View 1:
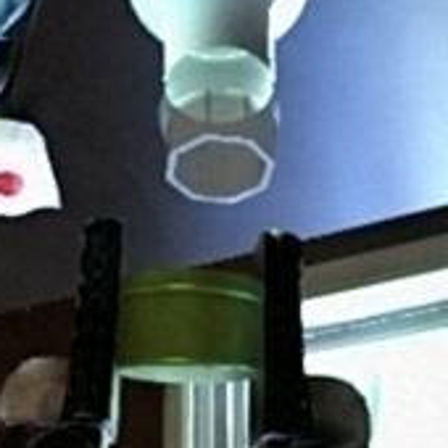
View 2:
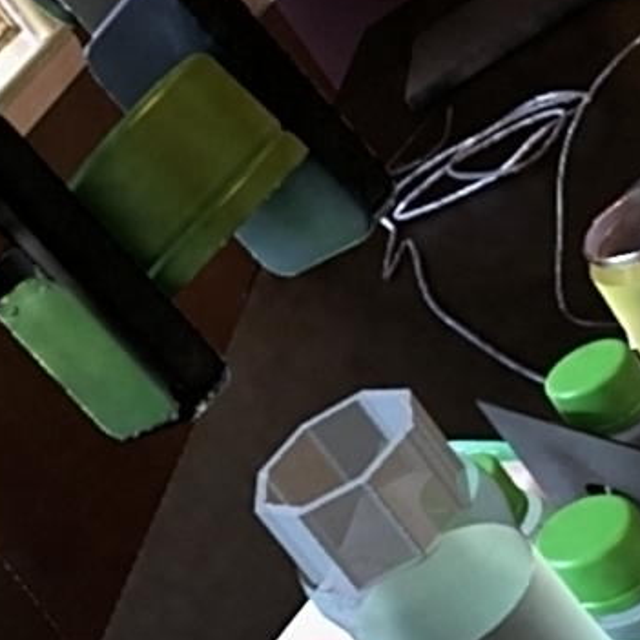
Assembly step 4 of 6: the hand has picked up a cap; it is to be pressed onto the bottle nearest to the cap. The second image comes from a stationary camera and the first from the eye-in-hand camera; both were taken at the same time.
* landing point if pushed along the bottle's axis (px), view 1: x=193, y=171
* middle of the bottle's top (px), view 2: x=331, y=450
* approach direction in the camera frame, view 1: [0.02, -0.84, 0.54]
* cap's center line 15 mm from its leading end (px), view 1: x=187, y=369
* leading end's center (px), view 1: x=190, y=287
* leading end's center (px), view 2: x=220, y=245
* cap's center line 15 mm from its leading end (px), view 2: x=122, y=152
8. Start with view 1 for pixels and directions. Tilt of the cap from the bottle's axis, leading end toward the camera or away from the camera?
toward
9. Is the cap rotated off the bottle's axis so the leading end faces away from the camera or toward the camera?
toward
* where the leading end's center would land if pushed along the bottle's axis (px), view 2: x=353, y=420
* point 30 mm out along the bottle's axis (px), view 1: x=220, y=302
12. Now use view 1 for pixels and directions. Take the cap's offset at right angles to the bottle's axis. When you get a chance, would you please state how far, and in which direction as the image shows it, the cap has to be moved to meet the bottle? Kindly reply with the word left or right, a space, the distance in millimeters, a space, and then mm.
right 5.3 mm
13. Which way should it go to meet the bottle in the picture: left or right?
Right
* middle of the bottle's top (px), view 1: x=219, y=170
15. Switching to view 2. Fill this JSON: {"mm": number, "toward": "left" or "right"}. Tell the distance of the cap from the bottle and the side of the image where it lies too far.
{"mm": 4.1, "toward": "right"}
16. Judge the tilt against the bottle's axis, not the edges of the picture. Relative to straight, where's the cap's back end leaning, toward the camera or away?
It's leaning away from the camera.
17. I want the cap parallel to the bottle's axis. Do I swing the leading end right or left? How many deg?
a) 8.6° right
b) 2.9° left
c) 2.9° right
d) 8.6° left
d
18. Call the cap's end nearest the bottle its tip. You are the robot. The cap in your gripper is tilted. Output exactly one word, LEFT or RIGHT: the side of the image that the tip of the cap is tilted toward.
RIGHT
